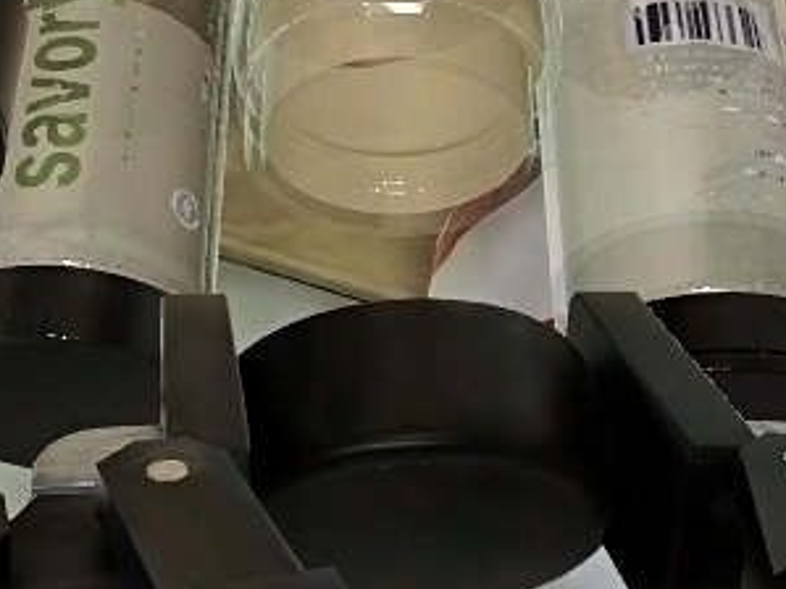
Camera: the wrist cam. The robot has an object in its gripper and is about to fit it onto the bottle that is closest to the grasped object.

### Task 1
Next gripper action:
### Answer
Tilt the object's rear end 5° left and 2° away from the camera, pivoting on its leading end. Then push it straight on.

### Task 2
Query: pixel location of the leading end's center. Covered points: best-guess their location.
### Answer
(398, 398)

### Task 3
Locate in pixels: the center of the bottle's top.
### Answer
(396, 154)

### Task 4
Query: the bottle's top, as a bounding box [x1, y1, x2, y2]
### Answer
[243, 57, 553, 236]

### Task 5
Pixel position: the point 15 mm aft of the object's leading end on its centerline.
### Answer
(412, 525)

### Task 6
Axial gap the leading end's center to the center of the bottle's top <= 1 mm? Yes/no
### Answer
No

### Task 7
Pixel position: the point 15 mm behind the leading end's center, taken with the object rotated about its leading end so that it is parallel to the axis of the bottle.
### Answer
(399, 528)

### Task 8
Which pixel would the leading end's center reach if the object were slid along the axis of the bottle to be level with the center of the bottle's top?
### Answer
(396, 153)
